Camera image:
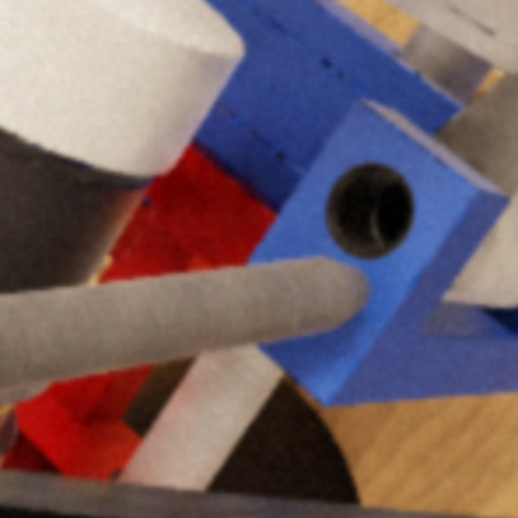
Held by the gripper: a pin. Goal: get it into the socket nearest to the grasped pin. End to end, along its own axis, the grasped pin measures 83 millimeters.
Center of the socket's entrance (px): (369, 210)
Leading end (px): (354, 288)
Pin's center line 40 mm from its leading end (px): (36, 338)
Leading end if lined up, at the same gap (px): (362, 209)
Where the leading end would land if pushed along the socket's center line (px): (361, 289)

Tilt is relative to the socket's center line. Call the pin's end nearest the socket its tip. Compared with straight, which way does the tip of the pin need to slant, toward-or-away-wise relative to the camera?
Away from the camera

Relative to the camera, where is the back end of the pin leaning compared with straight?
Away from the camera
